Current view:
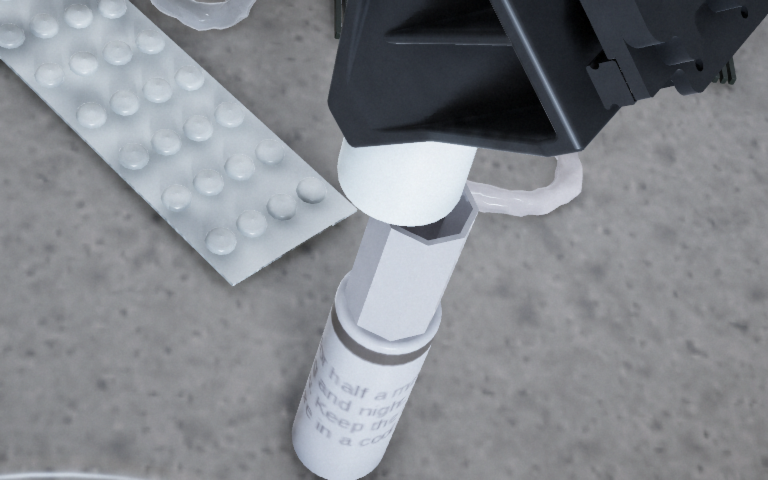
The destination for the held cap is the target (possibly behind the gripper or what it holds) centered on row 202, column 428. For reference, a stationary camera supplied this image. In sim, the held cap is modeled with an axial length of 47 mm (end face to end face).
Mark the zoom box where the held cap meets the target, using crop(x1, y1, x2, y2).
crop(230, 20, 560, 350)
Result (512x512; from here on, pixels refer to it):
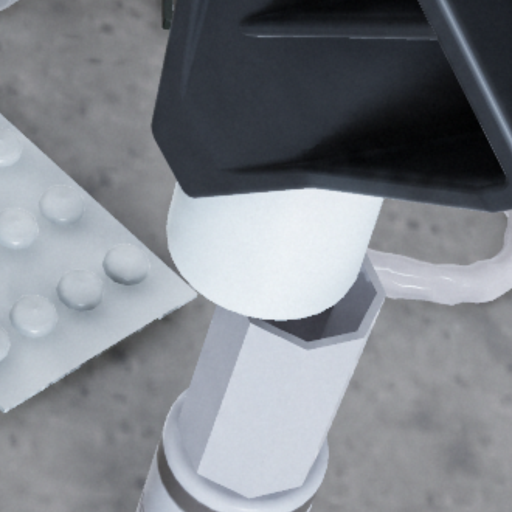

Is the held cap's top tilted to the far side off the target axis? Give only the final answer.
yes

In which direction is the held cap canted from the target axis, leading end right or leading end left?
right

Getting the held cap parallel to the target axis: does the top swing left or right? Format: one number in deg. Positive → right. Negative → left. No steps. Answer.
+2.2
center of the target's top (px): [307, 283]
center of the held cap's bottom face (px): [260, 252]
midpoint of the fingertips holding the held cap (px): [226, 106]
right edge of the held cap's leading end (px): [353, 283]
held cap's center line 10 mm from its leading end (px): [274, 207]
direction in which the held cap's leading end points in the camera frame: [-0.19, 0.65, 0.73]
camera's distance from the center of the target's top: 40.5 cm
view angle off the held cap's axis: 44.8°
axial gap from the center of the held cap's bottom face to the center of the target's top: 4.0 mm
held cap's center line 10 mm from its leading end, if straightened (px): [274, 213]
